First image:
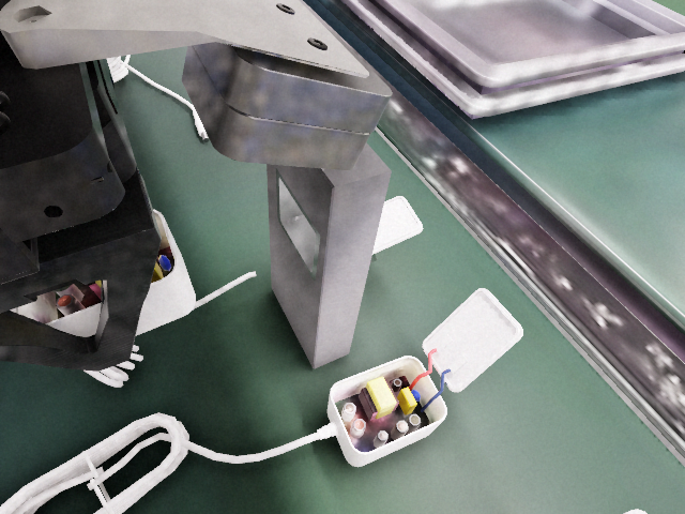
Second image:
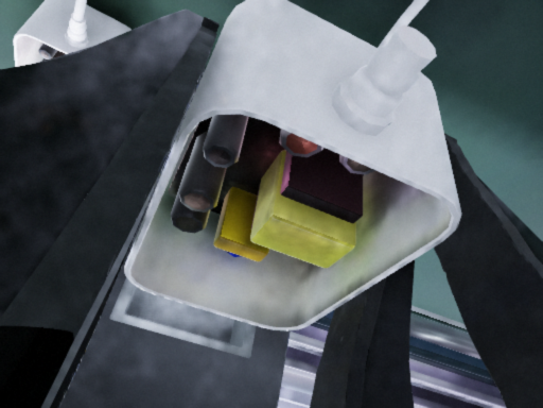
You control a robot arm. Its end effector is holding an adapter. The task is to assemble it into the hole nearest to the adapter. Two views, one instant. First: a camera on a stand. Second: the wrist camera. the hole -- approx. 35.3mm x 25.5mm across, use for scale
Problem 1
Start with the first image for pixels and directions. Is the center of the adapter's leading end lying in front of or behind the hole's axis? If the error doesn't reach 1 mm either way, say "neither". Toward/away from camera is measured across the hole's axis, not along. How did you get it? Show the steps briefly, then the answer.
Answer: The first image: leading end at [181, 257], hole at [295, 226]
The second image: leading end at [222, 256], hole at [197, 289]
Let g be the gap along the axis, d the offset away from the first image's camera, and s the offset downward in the first image
s ≈ -1.1 mm
In the first image it looks 42.4 mm out along the axis: 0.96 g + 0.3 d = 42.4
In the second image it looks 8.0 mm out along the axis: 0.32 g + 0.91 d + 0.24 s = 8.0
Solving: g = 46.4 mm, d = -7.2 mm
So: In front

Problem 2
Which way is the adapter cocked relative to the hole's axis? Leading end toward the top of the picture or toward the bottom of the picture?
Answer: Up

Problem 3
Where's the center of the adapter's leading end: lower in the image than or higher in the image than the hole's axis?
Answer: Higher

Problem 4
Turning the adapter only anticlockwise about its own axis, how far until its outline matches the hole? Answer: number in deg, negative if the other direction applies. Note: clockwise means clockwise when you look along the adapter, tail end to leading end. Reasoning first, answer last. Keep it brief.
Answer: Across its leading end, its midline runs from [172, 230] to [191, 287]
Matched to the hole, that would run from [172, 230] to [191, 287]
So it's rolled about 0°
So: 0

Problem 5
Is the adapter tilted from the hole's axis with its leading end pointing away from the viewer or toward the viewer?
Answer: Toward

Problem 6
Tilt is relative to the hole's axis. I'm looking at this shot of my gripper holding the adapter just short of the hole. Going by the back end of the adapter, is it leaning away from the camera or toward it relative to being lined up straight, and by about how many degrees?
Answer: Away from the camera, 7°

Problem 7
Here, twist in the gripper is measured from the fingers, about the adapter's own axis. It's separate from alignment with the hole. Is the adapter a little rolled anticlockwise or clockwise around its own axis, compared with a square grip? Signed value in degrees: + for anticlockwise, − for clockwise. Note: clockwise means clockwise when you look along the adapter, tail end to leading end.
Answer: 0
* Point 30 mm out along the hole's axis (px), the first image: [225, 247]
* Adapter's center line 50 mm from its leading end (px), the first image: [32, 313]
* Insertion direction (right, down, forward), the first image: [0.88, -0.30, 0.37]
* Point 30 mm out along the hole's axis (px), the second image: [225, 259]
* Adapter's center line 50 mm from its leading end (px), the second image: [366, 73]
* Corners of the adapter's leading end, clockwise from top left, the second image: [170, 185], [291, 230], [278, 333], [133, 289]
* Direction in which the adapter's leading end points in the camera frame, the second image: [-0.42, 0.51, 0.75]
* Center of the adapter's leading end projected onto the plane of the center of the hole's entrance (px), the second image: [177, 306]
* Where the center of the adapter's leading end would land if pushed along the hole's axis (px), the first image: [300, 221]

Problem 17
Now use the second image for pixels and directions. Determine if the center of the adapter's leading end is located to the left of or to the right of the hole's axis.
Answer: Left

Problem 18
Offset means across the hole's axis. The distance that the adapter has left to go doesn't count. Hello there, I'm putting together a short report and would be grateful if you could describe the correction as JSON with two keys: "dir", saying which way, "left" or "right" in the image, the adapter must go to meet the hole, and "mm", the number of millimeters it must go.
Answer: {"dir": "right", "mm": 5.3}
